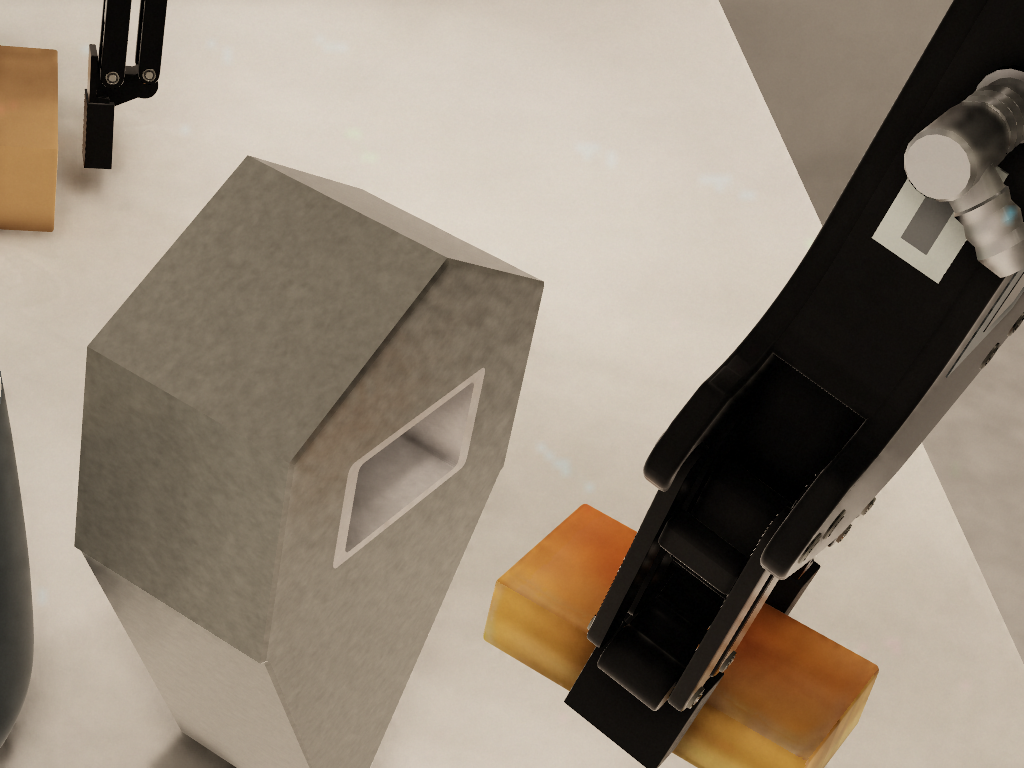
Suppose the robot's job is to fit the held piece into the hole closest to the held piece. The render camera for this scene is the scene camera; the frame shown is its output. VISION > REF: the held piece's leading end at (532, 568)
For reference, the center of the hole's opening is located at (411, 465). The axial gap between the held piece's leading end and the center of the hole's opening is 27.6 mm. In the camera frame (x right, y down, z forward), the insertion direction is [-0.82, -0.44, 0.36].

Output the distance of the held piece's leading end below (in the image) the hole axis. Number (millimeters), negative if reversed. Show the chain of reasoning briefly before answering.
Leading end at (532, 568), hole at (411, 465)
Gap along the axis ≈ 27.6 mm
Pushed straight in, it lands at (404, 495)
Its miss has a component of 28.9 px toward the bottom of the picture
Scale that way ≈ 5.66 px/mm
Offset = 28.9 / 5.66 = 5.1 mm
Final answer: 5.1

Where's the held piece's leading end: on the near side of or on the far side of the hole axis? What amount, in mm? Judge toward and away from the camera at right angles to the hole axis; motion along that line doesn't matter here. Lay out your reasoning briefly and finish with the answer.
Leading end at (532, 568), hole at (411, 465)
Gap along the axis ≈ 27.6 mm
Pushed straight in, it lands at (404, 495)
Its miss has a component of 8.6 px to the far side
Scale that way ≈ 2.13 px/mm
Offset = 8.6 / 2.13 = 4.0 mm
Final answer: far side, 4.0 mm
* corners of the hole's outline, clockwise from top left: (359, 466), (475, 379), (457, 465), (344, 555)
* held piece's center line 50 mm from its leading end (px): (785, 713)
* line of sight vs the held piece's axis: 73 degrees
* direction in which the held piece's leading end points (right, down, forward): [-0.82, -0.44, 0.35]
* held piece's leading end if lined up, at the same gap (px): (541, 539)
